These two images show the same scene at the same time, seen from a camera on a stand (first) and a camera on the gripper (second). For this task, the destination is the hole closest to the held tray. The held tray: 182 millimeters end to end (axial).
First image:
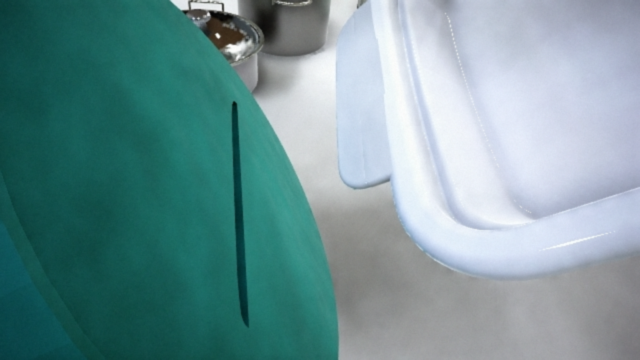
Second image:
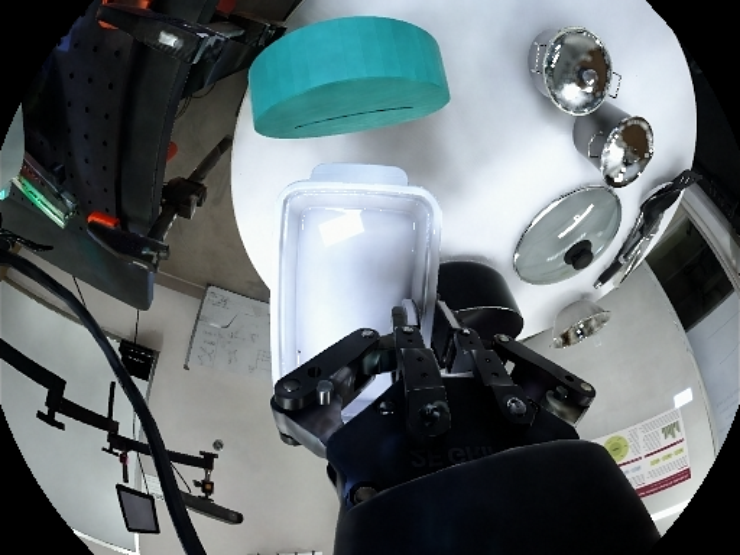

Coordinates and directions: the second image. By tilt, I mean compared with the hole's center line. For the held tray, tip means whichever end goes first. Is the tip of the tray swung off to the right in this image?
Yes.
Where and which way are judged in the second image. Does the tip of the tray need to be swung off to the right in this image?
No.
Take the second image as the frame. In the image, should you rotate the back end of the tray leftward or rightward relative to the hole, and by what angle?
Rightward, 13°
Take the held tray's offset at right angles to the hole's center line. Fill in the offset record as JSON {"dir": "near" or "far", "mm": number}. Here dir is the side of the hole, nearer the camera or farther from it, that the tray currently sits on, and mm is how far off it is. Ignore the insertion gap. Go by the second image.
{"dir": "near", "mm": 9.3}
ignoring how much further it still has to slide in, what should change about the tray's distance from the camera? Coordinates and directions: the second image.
make it farther
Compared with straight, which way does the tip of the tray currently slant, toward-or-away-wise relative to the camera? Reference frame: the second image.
Away from the camera
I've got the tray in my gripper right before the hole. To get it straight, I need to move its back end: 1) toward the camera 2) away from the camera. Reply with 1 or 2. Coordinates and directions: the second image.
2
